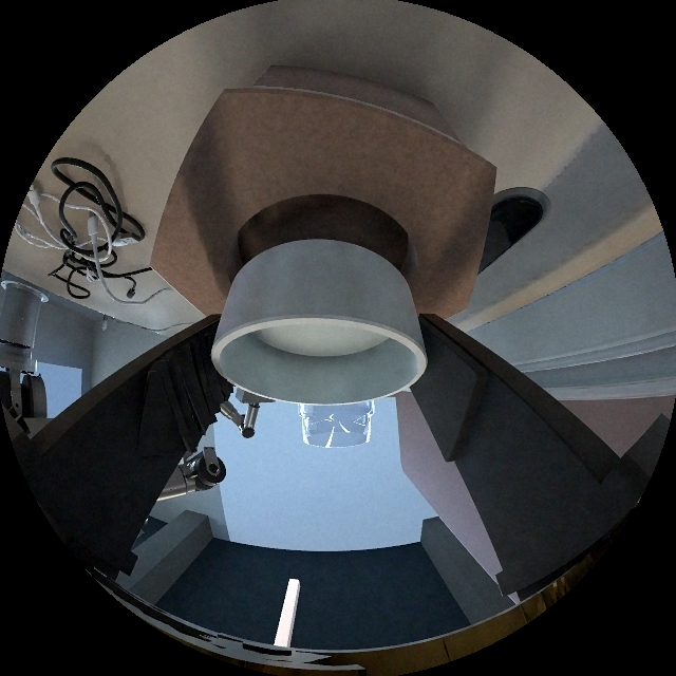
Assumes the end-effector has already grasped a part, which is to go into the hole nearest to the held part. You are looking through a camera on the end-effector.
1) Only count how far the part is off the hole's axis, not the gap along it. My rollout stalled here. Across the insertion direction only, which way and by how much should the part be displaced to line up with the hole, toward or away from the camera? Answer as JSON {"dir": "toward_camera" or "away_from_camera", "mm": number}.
{"dir": "toward_camera", "mm": 7.5}
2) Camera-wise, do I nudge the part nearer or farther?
nearer
